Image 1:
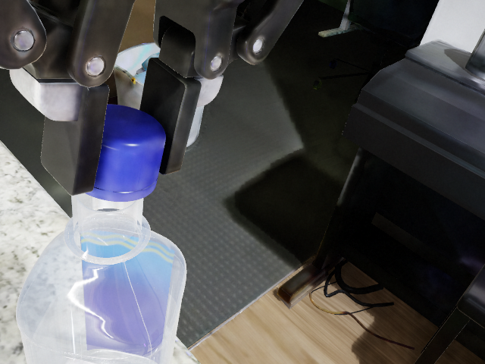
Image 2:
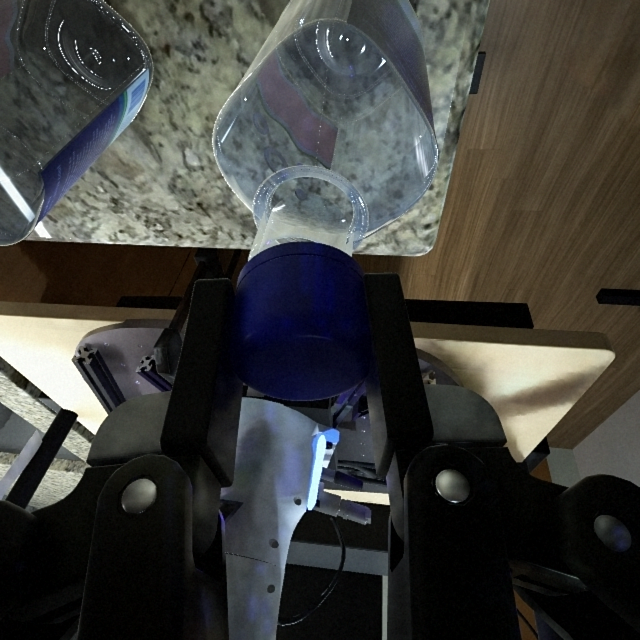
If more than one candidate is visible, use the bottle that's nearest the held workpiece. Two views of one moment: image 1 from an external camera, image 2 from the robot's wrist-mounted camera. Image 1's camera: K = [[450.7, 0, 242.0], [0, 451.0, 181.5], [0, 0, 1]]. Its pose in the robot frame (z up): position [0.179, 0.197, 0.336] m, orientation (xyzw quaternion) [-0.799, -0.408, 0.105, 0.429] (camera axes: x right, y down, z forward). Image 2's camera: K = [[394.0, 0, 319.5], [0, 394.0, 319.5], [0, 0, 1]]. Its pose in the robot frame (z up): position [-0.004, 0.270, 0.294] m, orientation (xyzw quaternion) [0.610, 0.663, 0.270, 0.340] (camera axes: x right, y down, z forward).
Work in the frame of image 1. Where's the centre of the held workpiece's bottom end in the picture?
(113, 176)
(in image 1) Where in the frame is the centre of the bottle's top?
(108, 191)
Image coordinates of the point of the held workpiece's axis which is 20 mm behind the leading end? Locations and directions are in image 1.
(121, 127)
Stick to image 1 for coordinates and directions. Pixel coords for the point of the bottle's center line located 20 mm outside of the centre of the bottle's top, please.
(108, 145)
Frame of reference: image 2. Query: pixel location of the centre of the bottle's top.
(298, 272)
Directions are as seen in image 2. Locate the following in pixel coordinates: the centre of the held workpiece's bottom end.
(302, 291)
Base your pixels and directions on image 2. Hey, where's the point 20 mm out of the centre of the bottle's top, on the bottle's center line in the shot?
(284, 337)
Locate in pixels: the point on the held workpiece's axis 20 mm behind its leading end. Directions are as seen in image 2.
(303, 362)
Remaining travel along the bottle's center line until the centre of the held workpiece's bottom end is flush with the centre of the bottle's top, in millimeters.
6 mm
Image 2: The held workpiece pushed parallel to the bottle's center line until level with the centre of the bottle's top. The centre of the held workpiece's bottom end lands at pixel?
(306, 273)
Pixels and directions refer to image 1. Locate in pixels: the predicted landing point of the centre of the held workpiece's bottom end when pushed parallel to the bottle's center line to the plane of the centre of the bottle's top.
(113, 189)
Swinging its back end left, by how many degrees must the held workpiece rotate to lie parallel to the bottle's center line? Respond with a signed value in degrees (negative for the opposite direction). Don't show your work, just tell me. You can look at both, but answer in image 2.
9
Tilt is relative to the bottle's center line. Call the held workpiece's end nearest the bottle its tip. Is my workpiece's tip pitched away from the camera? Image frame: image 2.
Yes.
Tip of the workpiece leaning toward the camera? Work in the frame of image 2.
No
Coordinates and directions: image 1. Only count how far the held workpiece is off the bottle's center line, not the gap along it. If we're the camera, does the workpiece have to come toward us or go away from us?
toward us
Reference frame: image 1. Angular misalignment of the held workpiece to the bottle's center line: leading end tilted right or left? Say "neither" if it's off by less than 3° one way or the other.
Left
